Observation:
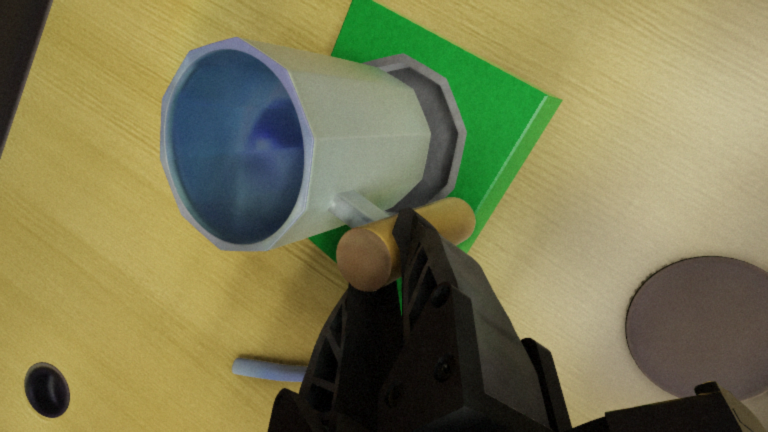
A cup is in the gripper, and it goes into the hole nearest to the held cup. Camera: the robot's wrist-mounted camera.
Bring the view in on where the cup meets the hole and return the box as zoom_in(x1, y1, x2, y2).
zoom_in(160, 0, 570, 410)
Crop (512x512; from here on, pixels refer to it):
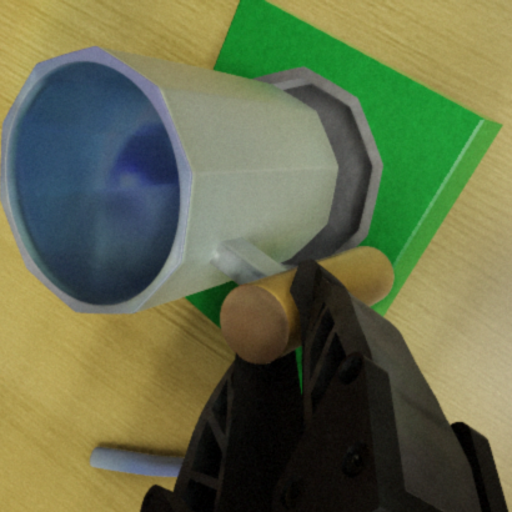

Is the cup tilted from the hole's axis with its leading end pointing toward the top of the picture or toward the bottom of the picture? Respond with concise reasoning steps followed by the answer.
Leading end at [257, 176]
50 mm back along its center line: [190, 180]
If it were straight, that would be at [184, 176]
The difference has a component of 4.6 px toward the bottom of the picture
At about 2.61 px/mm, that's 4.6 / 2.61 = 1.8 mm
Its rear end leans asin(1.8 / 50) = 2° that way, so its leading end points toward the top of the picture
Answer: Up

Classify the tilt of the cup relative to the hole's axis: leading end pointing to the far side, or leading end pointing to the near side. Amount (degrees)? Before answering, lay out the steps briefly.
If it were straight, the cup would be seen about 35° from end-on
It's seen about 31° from end-on
Its rear end leans 35 - 31 = 4° to the near side, so its leading end points to the far side
Answer: Far side, 4°

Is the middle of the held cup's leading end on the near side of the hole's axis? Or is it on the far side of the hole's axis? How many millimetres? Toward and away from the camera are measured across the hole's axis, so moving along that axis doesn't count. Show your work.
Leading end at [257, 176], hole at [283, 177]
Gap along the axis ≈ 4.6 mm
Pushed straight in, it lands at [263, 176]
Its miss has a component of 20.1 px to the far side
Scale that way ≈ 1.81 px/mm
Offset = 20.1 / 1.81 = 11.1 mm
Answer: Far side, 11.1 mm

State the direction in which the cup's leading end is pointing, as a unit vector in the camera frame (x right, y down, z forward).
[0.49, -0.17, 0.86]

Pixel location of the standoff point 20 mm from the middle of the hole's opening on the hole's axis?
[258, 177]

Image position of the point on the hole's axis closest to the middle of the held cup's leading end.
[278, 177]
